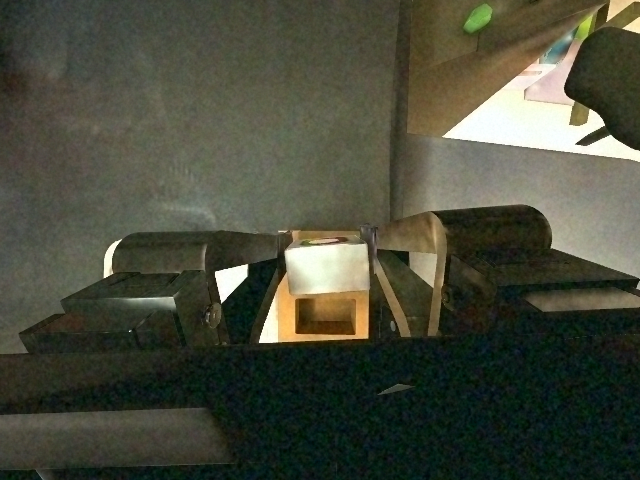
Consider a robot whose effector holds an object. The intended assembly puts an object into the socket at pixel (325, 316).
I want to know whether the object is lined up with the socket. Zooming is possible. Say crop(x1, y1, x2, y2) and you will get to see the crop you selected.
crop(170, 110, 430, 370)
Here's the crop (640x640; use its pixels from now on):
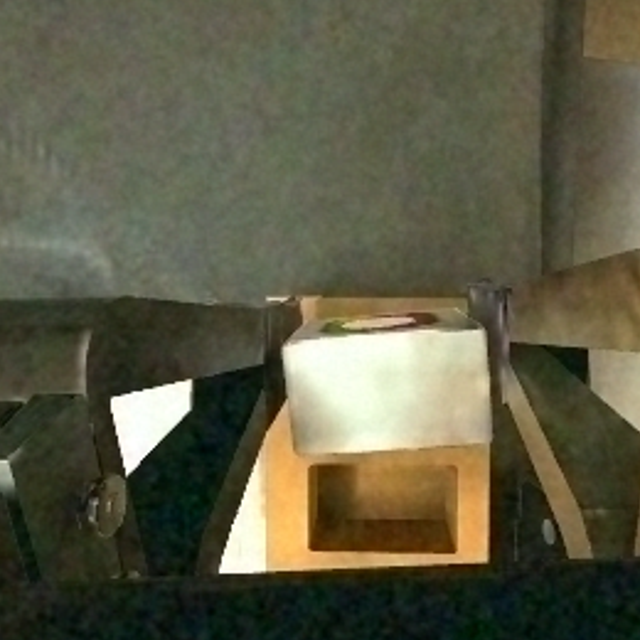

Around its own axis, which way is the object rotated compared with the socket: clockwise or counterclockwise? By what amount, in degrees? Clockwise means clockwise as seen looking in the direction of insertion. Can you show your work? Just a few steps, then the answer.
Across its leading end, its midline runs from [309, 361] to [459, 348]
Matched to the socket, that would run from [309, 354] to [459, 355]
So it's rolled about 5° counterclockwise
Final answer: 5° counterclockwise

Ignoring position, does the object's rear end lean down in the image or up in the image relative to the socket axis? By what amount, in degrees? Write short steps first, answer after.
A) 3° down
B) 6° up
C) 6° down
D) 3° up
Leading end at [384, 355]
30 mm back along its center line: [384, 385]
If it were straight, that would be at [387, 370]
The difference has a component of 15.5 px down in the image
At about 5.23 px/mm, that's 15.5 / 5.23 = 3.0 mm
Its rear end leans asin(3.0 / 30) = 6° that way, so its leading end points up in the image
Final answer: C

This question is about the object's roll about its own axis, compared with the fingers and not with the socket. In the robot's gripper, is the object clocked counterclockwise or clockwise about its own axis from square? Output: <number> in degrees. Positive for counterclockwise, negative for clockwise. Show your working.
Across its leading end, its midline runs from [309, 361] to [459, 348]
Square in the fingers, that would run from [309, 358] to [459, 351]
So it's rolled about 2° counterclockwise
Final answer: 2

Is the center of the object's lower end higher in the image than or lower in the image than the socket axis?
Higher
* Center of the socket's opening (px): [382, 508]
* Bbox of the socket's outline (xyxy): [307, 463, 458, 553]
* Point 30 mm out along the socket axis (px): [384, 564]
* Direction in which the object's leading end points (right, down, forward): [0.02, -0.13, 0.99]
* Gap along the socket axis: 9.6 mm
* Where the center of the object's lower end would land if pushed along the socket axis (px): [383, 351]
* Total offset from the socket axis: 42.4 mm
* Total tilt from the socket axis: 6°
